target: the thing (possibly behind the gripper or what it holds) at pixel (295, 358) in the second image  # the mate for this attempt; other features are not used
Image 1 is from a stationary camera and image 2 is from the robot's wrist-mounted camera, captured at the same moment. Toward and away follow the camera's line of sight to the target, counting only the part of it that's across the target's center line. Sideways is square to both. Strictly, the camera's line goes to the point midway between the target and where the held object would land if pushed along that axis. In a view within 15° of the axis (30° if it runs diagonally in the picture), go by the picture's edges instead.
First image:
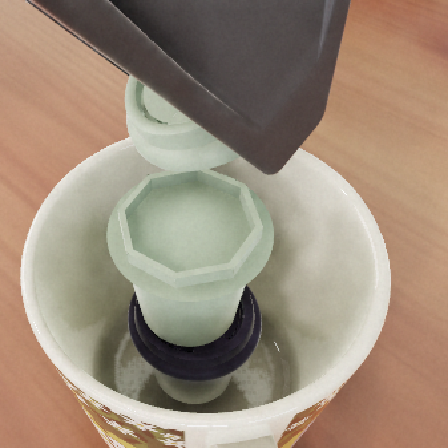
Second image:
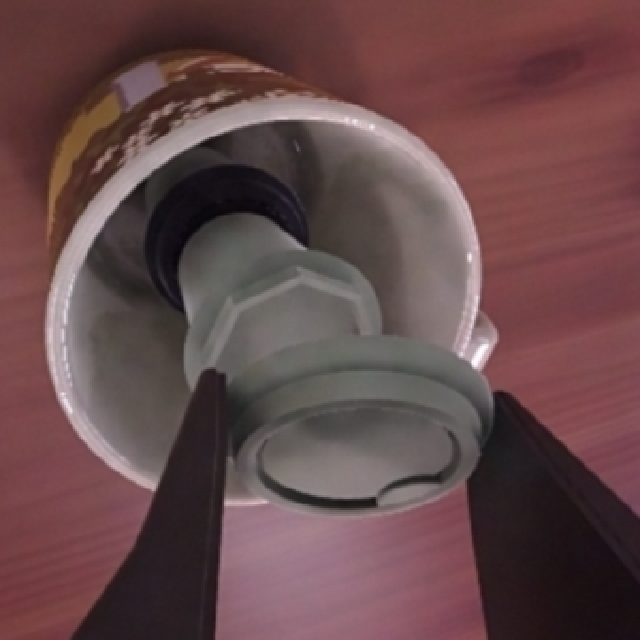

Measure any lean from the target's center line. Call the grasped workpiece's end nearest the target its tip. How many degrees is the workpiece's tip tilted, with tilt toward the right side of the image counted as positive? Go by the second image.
25.6°

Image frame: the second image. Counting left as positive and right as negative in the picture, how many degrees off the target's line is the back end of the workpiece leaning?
25.6°

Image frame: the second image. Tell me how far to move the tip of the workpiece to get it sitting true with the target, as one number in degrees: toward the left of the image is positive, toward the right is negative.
25.6°

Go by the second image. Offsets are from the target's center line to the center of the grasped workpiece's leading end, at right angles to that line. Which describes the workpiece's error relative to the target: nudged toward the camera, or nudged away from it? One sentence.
It's nudged toward the camera.

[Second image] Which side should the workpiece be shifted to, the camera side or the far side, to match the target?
The far side, 8.5 mm.

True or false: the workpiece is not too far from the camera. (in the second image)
True

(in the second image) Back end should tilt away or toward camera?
toward

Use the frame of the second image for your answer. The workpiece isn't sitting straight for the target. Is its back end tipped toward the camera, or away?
Away

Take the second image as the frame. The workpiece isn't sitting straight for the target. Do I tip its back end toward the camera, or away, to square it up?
Toward
